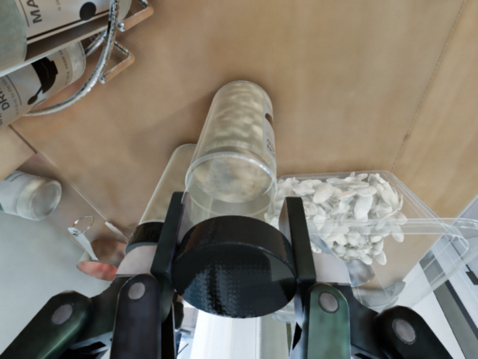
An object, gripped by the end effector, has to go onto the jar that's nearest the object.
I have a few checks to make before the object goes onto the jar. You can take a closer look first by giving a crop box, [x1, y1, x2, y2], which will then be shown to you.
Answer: [120, 130, 340, 350]
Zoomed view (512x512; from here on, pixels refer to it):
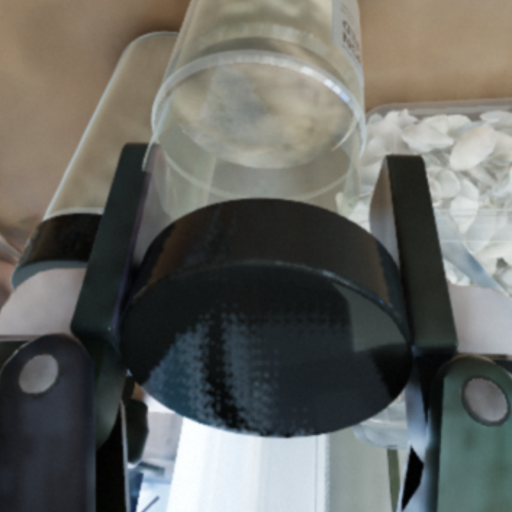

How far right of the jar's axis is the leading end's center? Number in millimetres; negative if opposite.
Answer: 5.6

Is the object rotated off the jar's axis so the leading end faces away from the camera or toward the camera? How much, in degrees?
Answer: away, 13 degrees

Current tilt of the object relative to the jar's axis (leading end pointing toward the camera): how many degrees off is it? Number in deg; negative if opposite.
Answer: -13

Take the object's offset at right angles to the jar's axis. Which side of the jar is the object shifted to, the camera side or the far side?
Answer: The far side, 8.1 mm.

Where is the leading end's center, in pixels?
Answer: (270, 295)

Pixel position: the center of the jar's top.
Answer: (250, 189)

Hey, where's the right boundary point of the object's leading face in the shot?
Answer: (399, 311)

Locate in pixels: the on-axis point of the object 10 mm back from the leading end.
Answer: (265, 349)

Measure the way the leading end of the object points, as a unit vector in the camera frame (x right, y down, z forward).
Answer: [0.06, -0.53, 0.84]

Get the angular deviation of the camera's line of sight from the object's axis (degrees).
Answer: 52 degrees

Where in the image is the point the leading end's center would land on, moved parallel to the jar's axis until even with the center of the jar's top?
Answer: (277, 217)
